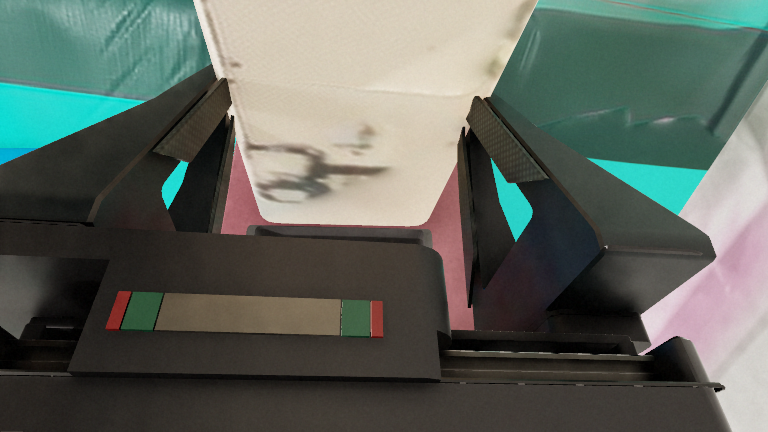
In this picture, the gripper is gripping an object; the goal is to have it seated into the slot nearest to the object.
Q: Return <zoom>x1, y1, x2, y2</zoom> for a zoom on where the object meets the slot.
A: <zoom>100, 0, 520, 420</zoom>
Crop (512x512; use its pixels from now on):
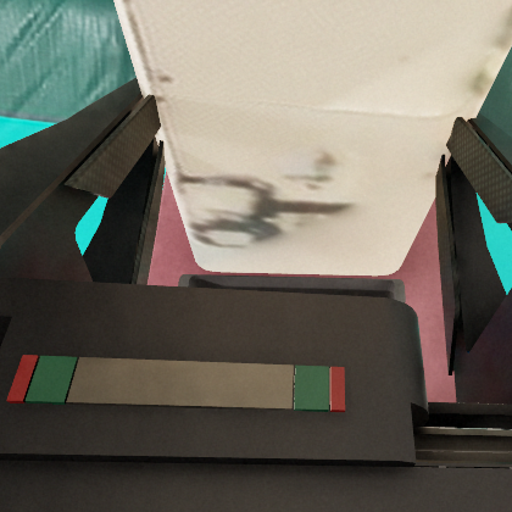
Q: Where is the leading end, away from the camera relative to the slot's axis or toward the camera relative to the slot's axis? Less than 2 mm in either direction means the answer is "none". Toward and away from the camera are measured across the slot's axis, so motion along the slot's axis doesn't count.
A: Away
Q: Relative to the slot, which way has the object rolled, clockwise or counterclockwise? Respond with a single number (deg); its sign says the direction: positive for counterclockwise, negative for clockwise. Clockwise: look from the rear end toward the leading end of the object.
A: +1
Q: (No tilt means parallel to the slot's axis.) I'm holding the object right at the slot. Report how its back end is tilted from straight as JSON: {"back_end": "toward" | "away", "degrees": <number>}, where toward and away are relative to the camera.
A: {"back_end": "toward", "degrees": 4}
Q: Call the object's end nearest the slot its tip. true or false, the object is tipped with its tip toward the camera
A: false
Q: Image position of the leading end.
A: (299, 267)
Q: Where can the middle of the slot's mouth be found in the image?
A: (293, 289)
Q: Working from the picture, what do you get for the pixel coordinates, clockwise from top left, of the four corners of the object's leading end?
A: (208, 258), (388, 262), (389, 277), (206, 273)
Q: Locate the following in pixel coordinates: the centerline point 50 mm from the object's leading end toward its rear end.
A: (308, 187)
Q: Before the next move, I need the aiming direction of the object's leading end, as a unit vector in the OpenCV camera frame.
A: [-0.12, 0.45, 0.89]
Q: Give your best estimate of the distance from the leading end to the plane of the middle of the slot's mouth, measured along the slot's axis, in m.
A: 0.0085 m
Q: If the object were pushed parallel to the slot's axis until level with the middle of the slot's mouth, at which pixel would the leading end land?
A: (299, 279)
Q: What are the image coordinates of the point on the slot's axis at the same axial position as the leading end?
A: (293, 278)
